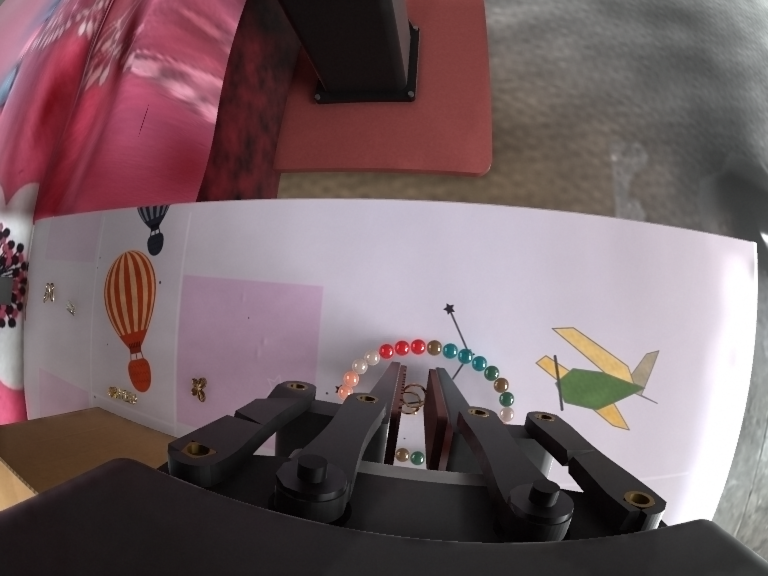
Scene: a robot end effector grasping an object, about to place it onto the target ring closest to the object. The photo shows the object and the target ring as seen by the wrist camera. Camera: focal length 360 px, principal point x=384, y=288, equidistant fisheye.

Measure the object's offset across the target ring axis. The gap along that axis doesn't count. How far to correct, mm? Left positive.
2.5 mm
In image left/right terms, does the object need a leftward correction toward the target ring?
Yes
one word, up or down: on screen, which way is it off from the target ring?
up
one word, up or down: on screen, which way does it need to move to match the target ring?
down
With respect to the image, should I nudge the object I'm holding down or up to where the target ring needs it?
down
